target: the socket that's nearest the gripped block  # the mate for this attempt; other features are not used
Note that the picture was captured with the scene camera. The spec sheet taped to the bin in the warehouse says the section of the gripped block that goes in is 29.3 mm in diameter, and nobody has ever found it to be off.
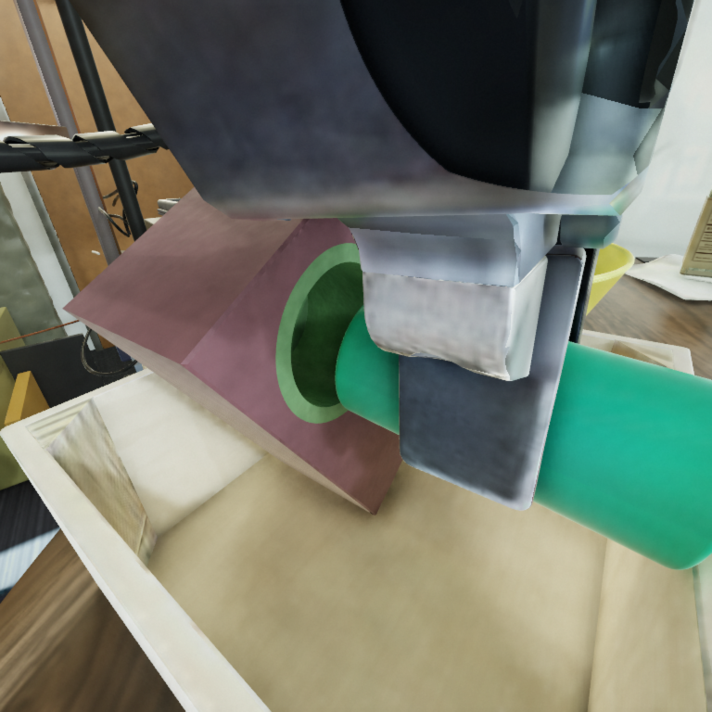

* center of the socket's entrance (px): [343, 337]

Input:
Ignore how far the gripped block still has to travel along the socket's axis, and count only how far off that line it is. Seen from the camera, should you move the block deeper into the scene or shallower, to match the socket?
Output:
Shallower

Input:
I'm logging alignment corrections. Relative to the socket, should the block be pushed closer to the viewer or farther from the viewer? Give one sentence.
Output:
It should be pushed closer to the viewer.

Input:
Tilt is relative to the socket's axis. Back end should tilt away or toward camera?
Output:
toward

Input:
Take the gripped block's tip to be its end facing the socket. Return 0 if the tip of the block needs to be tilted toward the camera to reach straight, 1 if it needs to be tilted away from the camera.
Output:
1
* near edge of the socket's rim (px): [294, 322]
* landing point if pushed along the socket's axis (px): [353, 347]
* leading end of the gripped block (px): [370, 352]

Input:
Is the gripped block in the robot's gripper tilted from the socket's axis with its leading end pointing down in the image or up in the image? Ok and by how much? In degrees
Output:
up, 3.2°

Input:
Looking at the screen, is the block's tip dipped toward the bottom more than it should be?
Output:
No
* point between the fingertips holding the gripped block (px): [493, 424]

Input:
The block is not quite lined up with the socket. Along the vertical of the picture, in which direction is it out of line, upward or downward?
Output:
Downward
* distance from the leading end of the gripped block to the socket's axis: 5 mm
